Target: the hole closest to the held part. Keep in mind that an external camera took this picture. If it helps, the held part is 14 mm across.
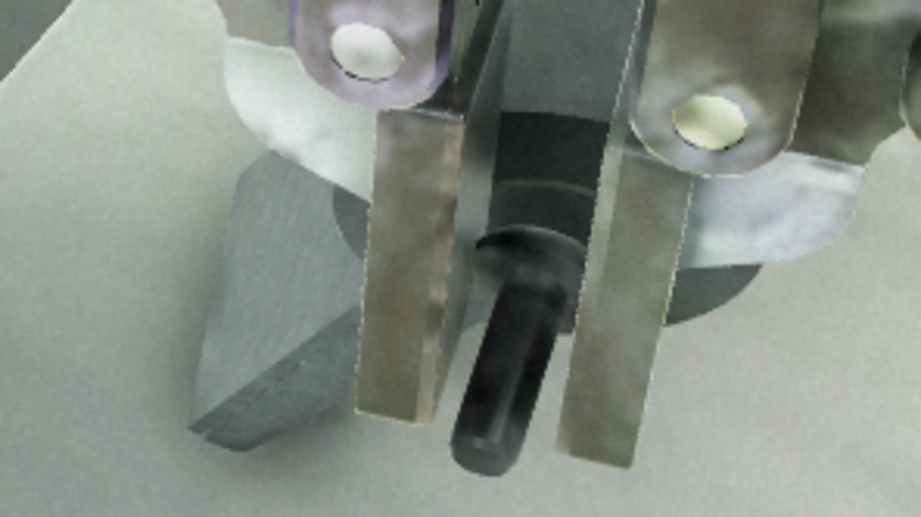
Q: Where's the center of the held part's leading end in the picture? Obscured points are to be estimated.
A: (548, 250)
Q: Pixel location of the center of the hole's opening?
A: (547, 231)
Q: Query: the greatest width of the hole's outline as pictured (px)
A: 172
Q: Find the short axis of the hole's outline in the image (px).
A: 86
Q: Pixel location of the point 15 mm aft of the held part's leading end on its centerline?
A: (502, 395)
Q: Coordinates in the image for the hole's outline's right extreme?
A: (633, 242)
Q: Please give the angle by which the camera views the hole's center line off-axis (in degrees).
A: 60
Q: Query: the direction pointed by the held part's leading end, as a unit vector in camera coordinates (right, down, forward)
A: [0.26, -0.81, 0.52]
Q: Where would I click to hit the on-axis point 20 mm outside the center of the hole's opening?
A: (523, 423)
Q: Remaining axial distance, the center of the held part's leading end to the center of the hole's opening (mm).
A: 8.1 mm
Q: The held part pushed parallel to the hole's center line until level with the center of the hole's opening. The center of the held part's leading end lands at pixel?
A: (557, 171)
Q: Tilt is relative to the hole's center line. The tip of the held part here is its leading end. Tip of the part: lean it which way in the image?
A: Left
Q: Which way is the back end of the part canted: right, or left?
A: It's canted left.
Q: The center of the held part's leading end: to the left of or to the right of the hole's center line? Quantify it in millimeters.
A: 0.2 mm right
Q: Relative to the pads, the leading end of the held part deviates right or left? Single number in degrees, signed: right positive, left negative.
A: 3
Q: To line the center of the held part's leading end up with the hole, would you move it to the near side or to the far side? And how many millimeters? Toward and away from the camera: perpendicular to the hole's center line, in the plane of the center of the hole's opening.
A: 10.8 mm to the far side
